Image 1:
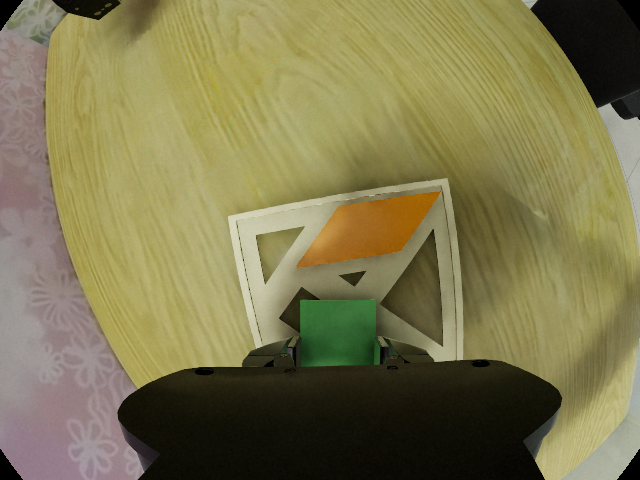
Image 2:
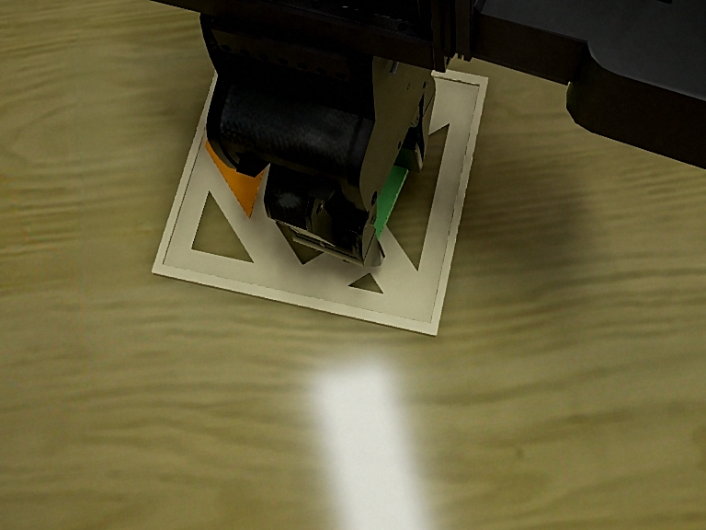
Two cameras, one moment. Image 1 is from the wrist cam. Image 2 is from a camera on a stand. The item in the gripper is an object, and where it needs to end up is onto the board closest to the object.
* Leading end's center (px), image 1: [338, 336]
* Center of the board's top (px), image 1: [356, 307]
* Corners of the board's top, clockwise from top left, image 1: [236, 220], [440, 185], [455, 372], [279, 400]
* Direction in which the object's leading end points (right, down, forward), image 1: [0.06, 0.14, 0.99]
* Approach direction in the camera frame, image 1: [0.07, -0.06, 1.00]
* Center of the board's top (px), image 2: [326, 172]
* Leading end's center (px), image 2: [348, 198]
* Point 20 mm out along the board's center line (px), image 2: [324, 154]
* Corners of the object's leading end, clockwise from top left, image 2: [324, 147], [408, 170], [373, 252], [288, 225]
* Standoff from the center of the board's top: 7 mm
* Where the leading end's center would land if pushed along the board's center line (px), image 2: [348, 203]
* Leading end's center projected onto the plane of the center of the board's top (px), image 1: [338, 332]
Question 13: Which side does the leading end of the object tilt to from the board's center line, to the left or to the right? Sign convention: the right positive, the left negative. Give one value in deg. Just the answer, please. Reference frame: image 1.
-2
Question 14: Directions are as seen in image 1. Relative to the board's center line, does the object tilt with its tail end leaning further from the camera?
No
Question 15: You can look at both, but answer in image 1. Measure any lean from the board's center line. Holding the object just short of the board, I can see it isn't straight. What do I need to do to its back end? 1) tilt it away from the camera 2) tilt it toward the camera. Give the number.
1
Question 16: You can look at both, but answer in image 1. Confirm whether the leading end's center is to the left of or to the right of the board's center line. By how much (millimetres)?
Left, 12 mm
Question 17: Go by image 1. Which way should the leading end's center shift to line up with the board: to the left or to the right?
Right
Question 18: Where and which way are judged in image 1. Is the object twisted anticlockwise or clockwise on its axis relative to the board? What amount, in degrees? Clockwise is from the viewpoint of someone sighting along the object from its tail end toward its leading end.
Clockwise, 9°
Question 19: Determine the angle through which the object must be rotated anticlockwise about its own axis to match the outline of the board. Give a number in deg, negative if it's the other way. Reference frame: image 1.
9
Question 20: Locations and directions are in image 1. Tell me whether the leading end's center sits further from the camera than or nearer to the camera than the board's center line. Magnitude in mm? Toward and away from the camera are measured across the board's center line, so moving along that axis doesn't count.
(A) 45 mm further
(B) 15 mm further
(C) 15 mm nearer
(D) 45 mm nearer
B
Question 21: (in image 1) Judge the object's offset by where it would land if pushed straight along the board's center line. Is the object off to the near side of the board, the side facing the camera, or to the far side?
far
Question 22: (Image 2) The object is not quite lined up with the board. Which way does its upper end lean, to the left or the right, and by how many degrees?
To the left, 10°
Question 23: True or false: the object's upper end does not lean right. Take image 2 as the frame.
true
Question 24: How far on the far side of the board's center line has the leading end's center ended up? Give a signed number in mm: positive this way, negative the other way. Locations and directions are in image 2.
-16
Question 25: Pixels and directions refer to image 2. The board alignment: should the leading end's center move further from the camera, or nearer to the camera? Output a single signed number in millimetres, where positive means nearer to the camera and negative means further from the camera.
-16
